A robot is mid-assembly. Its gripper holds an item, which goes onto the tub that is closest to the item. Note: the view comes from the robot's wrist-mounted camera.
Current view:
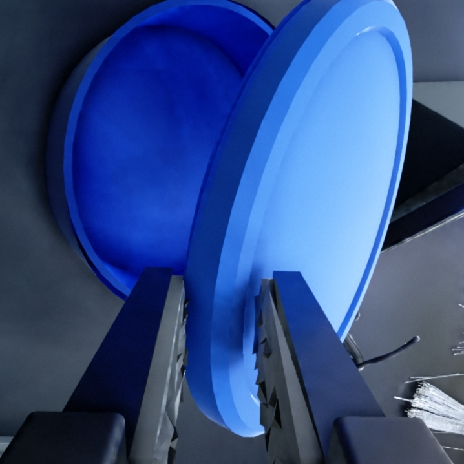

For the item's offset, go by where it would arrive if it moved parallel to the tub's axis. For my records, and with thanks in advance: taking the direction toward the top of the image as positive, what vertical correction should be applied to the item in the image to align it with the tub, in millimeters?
+7.7 mm
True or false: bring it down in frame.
False
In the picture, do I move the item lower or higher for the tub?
Move it higher in the picture.
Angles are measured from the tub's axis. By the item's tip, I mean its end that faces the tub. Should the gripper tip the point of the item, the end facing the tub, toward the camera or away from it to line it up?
Away from it
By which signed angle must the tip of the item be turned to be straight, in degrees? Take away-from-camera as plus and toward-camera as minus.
+17°
